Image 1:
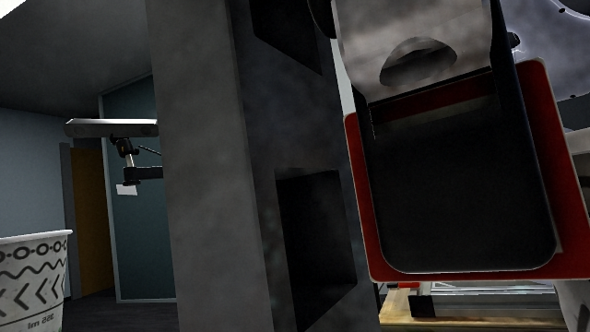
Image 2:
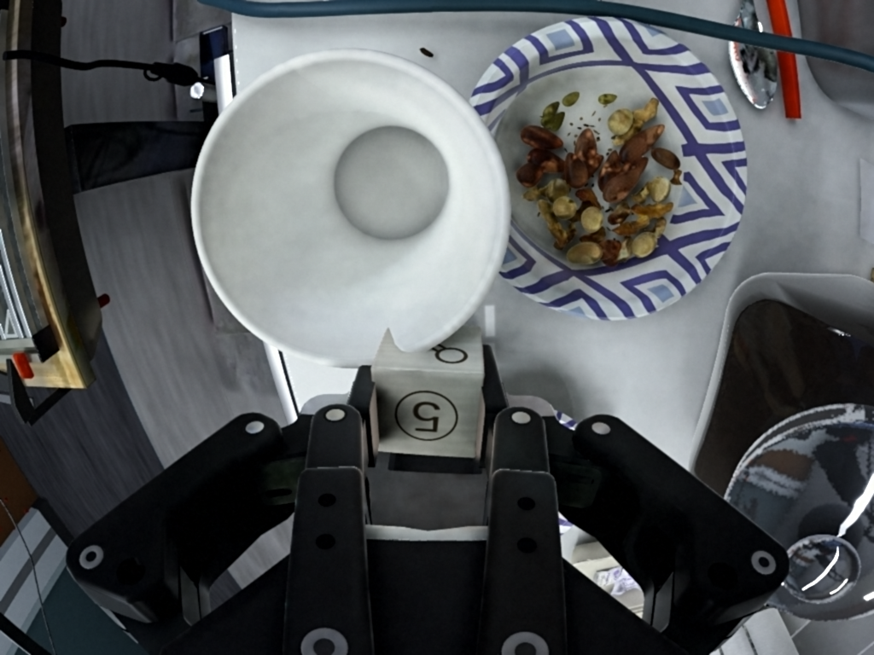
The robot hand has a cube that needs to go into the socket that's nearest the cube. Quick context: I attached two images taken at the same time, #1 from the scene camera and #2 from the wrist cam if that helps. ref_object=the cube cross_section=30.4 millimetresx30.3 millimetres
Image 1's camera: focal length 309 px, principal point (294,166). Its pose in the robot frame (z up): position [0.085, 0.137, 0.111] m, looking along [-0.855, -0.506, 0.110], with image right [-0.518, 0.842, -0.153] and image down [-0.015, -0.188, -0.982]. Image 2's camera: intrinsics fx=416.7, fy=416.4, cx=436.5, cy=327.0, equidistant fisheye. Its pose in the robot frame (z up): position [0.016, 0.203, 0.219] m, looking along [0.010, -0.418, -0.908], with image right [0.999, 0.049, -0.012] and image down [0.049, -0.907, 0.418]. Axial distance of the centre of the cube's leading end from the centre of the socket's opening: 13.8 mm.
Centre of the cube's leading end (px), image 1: (378,194)
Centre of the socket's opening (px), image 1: (322,235)
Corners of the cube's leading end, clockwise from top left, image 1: (340,114), (383,138), (405,253), (369,284)
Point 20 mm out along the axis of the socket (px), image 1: (411,227)
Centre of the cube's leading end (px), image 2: (429,425)
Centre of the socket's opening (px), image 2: (435,442)
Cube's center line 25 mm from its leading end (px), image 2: (431,360)
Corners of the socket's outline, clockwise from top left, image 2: (396,414), (476,418), (482,474), (387,470)
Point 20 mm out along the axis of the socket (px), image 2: (438,397)
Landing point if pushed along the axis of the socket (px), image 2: (427,455)
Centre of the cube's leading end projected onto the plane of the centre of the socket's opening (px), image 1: (322,202)
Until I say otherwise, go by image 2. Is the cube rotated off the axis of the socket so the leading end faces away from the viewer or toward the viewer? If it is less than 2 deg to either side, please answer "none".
none
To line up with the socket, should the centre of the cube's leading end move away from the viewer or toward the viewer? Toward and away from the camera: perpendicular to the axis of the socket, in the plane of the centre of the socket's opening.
Away
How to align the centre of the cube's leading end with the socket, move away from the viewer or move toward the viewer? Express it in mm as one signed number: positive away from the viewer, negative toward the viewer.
7.4
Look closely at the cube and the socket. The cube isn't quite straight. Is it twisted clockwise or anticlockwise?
clockwise
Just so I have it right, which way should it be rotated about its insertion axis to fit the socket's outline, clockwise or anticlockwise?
Anticlockwise
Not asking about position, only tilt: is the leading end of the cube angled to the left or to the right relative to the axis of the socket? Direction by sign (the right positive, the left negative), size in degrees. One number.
1
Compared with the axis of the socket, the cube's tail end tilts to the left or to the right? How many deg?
Left, 1 deg
